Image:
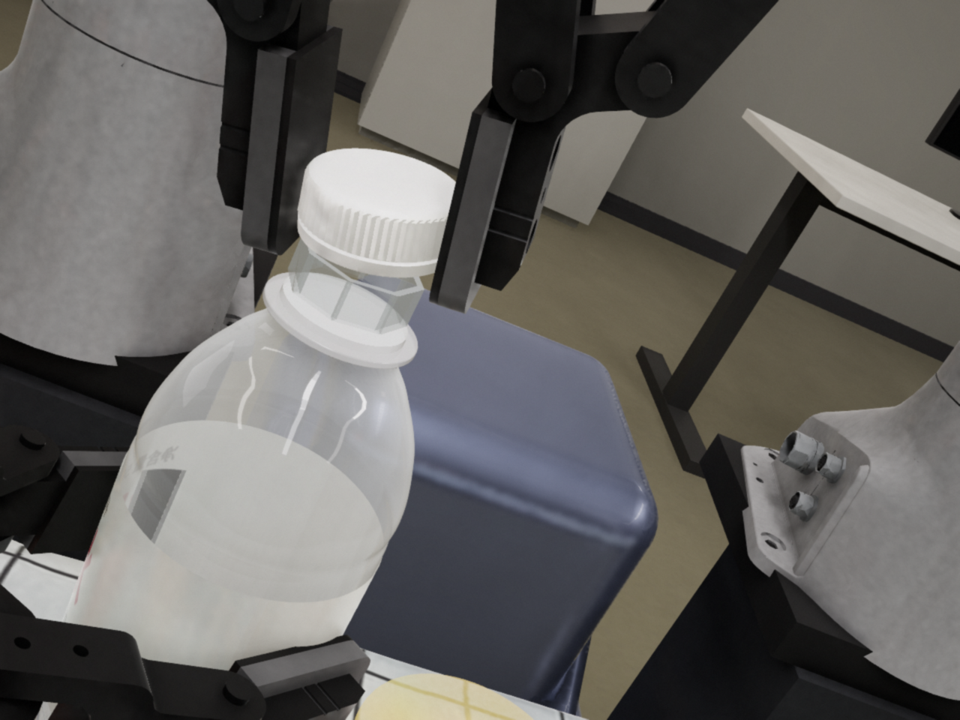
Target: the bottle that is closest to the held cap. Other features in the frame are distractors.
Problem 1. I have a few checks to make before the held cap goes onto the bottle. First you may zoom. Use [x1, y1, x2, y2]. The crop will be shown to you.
[270, 130, 490, 350]
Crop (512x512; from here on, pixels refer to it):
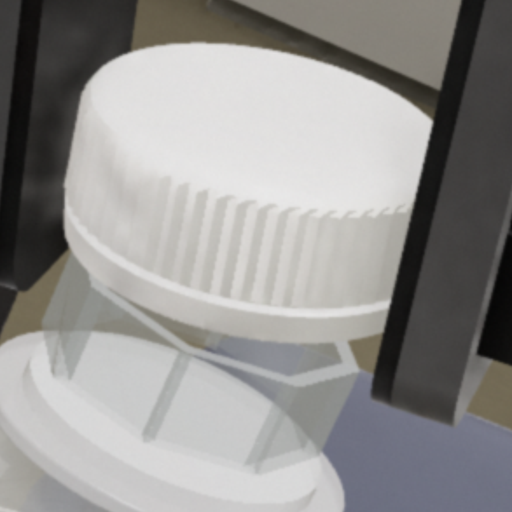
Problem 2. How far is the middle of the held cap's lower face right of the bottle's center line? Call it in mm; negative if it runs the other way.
0.4
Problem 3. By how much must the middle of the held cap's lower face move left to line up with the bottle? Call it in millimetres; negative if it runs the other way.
0.4
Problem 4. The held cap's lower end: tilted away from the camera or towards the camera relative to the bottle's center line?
Away
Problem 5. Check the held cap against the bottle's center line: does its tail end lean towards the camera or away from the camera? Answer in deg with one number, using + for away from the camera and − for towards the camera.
-6.3
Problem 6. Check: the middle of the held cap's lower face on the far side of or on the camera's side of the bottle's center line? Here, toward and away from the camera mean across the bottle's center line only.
Far side
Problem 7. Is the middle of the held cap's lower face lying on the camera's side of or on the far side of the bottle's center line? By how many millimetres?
Far side, 2.6 mm
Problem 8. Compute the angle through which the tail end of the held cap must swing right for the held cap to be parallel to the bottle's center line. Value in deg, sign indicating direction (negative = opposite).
11.9
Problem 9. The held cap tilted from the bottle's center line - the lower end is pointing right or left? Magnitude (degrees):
Right, 11.9°
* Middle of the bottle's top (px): (218, 302)
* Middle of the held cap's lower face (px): (246, 254)
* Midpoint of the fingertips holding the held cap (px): (244, 231)
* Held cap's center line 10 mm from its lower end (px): (269, 140)
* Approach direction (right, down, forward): [-0.43, 0.81, 0.40]
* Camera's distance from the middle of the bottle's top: 20.0 cm
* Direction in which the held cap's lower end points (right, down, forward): [-0.22, 0.83, 0.51]
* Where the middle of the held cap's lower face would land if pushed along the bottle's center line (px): (228, 294)
